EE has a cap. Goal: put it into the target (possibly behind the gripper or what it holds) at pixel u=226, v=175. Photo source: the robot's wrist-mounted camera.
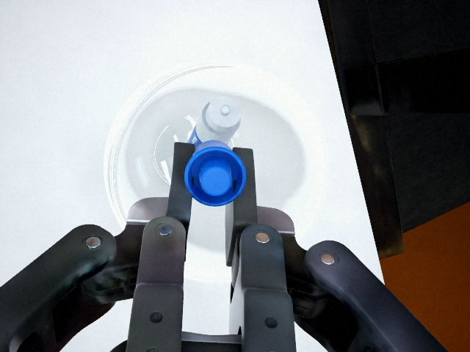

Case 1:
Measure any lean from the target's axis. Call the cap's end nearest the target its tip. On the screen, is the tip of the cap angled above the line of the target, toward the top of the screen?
Yes
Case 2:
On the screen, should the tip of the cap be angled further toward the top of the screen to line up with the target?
No
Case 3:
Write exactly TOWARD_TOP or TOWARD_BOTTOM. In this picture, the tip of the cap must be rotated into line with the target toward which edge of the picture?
TOWARD_BOTTOM
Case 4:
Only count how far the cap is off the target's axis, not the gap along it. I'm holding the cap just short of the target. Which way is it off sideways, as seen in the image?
Left.
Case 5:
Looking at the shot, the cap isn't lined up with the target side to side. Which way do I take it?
Right
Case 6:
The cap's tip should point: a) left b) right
a
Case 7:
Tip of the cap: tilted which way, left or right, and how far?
9° to the right
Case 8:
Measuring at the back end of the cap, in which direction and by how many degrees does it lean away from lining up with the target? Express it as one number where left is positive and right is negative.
+9°
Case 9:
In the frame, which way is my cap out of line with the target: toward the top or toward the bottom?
top
